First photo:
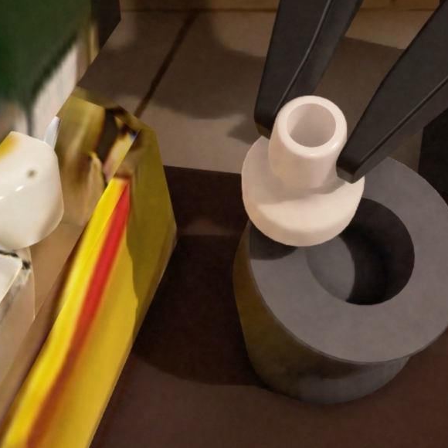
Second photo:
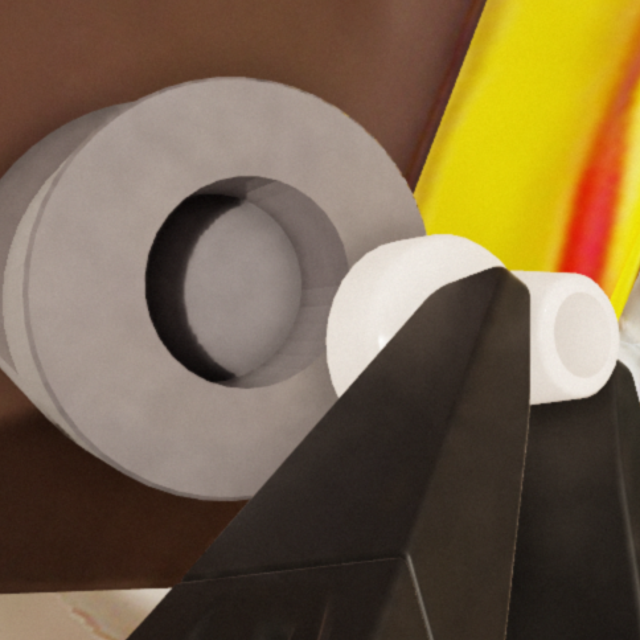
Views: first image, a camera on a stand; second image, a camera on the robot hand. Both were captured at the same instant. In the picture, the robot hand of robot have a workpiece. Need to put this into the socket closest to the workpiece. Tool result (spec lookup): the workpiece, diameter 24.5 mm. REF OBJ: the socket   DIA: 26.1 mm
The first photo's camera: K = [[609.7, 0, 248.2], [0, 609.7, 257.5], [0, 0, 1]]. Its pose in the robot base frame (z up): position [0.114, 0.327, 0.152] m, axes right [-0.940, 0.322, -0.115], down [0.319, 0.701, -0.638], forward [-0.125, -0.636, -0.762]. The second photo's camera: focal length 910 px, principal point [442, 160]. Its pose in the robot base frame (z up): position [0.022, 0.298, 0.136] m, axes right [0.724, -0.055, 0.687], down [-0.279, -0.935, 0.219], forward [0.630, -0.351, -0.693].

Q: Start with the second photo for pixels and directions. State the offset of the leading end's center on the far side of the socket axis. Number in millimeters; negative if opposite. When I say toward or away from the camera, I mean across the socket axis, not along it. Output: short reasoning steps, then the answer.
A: The second photo: leading end at [408, 341], socket at [253, 280]
The first photo: leading end at [300, 192], socket at [359, 249]
Let g be the gap along the axis, d the offset away from the second photo's camera, and s the offset downward in the second photo
s ≈ 8.6 mm
In the second photo it looks 17.4 mm out along the axis: 0.32 g + 0.94 d - 0.11 s = 17.4
In the first photo it looks 0.0 mm out along the axis: 0.46 g - 0.63 d + 0.63 s = 0.0
Solving: g = 10.2 mm, d = 16.0 mm
So: 16.0
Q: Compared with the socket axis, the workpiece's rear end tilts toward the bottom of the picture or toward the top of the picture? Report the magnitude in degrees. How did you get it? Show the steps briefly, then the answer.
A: Leading end at [408, 341]
20 mm back along its center line: [524, 337]
If it were straight, that would be at [499, 342]
The difference has a component of 3.3 px toward the top of the picture
At about 9.75 px/mm, that's 3.3 / 9.75 = 0.3 mm
Its rear end leans asin(0.3 / 20) = 1° that way, so its leading end points toward the bottom of the picture
So: Up, 1°
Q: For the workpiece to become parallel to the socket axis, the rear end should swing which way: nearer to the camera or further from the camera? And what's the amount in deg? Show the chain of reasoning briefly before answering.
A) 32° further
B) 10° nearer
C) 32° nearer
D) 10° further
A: If it were straight, the workpiece would be seen about 28° from end-on
It's seen about 38° from end-on
Its rear end leans 38 - 28 = 10° further from the camera, so its leading end points nearer to the camera
So: B
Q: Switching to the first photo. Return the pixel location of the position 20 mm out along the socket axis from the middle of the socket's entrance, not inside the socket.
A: [392, 216]
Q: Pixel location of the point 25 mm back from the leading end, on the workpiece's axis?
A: [309, 134]
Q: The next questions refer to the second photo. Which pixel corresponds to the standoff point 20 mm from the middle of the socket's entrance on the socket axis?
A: [314, 270]
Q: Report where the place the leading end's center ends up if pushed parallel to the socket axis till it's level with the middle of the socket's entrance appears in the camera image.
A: [372, 341]
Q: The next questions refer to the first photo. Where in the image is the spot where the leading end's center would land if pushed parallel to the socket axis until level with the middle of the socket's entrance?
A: [290, 211]
